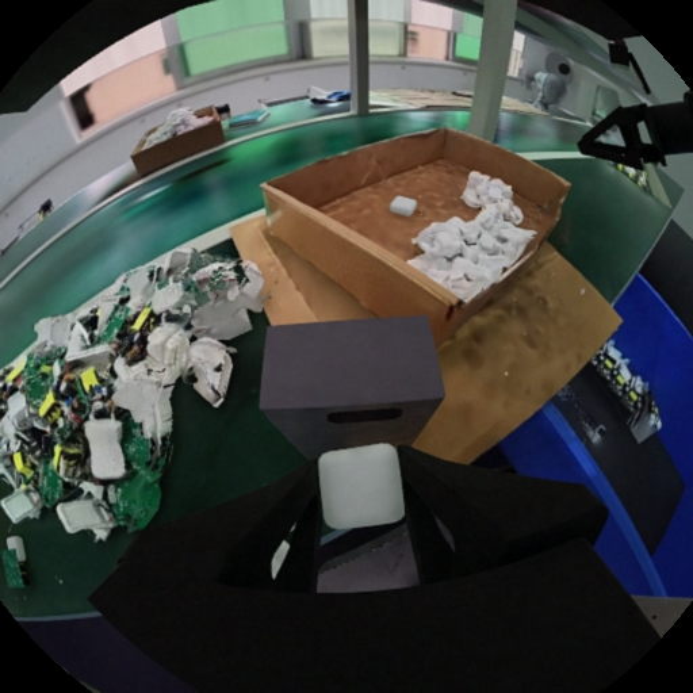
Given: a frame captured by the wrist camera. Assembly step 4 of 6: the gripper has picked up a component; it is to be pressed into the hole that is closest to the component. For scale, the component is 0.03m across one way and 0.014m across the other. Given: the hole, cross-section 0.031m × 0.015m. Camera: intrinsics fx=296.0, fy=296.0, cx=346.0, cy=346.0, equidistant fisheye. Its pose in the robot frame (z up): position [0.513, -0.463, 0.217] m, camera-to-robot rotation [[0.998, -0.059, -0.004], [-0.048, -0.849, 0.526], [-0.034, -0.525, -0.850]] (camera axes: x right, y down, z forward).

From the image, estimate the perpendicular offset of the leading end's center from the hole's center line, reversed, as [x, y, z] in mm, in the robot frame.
[4.3, 0.0, -2.8]
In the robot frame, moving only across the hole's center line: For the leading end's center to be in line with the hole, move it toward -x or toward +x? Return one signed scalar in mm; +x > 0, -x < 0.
4.3
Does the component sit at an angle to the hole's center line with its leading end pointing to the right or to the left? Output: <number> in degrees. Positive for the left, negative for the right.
4
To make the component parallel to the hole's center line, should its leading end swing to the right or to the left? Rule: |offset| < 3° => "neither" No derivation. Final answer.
Right
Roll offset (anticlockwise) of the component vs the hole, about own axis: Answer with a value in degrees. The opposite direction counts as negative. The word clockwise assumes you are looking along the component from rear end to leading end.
8
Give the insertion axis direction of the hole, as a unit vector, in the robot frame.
[0.00, 1.00, 0.00]
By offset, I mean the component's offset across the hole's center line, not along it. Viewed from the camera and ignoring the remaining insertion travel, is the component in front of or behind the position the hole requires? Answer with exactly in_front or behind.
in_front
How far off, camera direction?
2.9 mm too close to the camera.
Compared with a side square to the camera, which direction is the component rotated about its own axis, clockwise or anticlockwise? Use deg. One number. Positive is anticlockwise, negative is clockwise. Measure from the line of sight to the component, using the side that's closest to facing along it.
8
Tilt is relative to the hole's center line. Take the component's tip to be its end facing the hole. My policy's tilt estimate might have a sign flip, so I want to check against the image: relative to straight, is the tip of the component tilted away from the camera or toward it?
The tip is tilted toward the camera.
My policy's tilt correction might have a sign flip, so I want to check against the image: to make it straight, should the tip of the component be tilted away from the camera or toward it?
The tip should be tilted away from the camera.
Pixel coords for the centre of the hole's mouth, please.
(364, 416)
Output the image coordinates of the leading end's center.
(356, 448)
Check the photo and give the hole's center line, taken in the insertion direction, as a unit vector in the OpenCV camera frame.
[-0.05, -0.85, 0.53]
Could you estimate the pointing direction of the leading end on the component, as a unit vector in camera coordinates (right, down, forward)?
[-0.12, -0.86, 0.49]
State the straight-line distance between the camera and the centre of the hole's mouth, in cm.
12.1 cm
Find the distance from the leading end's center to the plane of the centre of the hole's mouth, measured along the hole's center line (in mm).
13.7 mm
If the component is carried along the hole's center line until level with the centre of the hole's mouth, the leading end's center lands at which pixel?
(354, 414)
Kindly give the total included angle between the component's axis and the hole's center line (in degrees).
5°
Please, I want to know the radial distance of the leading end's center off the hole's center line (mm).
5.1 mm
